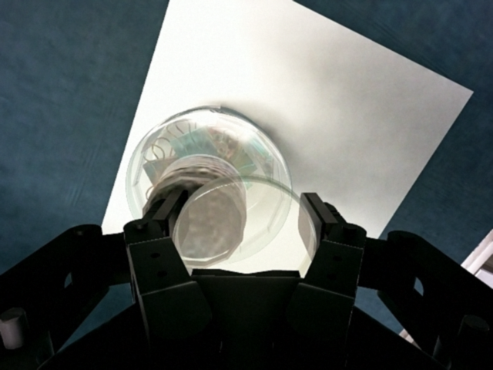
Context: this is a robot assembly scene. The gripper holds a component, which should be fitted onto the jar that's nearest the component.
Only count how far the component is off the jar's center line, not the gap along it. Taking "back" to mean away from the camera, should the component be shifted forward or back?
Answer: back
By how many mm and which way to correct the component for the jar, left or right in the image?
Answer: 24 mm left
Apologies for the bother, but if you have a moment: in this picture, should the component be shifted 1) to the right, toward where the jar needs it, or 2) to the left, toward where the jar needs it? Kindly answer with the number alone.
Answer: 2
